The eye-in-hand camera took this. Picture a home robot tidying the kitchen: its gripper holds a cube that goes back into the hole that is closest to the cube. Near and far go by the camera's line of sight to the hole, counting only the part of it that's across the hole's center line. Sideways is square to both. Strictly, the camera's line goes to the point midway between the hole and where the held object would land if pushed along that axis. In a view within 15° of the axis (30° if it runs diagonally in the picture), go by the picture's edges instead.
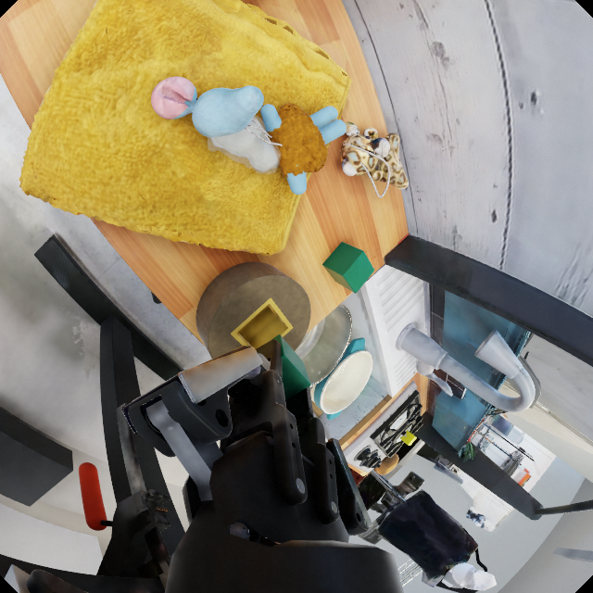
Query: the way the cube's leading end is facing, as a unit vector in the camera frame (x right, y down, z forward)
[-0.14, -0.30, 0.94]
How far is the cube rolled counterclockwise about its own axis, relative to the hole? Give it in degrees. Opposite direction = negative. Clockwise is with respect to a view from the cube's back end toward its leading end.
+2
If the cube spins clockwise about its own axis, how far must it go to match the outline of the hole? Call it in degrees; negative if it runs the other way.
+2
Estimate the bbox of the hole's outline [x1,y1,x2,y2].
[236, 303, 288, 355]
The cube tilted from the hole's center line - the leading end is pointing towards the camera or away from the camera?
away
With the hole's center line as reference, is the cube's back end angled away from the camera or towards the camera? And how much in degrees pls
23 degrees towards
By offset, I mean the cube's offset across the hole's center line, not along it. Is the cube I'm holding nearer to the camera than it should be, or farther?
It's farther than it should be.
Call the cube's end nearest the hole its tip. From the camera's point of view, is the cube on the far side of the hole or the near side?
The far side
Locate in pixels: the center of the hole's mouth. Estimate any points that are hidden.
(263, 330)
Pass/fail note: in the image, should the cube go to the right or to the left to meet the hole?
To the right
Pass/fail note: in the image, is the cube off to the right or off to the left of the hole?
Off to the left
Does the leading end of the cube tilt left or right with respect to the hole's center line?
right
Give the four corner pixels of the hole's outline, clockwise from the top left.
(236, 333), (269, 303), (288, 328), (258, 355)
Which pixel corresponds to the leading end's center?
(275, 359)
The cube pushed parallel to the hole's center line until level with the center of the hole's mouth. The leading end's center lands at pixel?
(260, 342)
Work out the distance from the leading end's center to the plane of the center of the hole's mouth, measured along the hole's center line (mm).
23.3
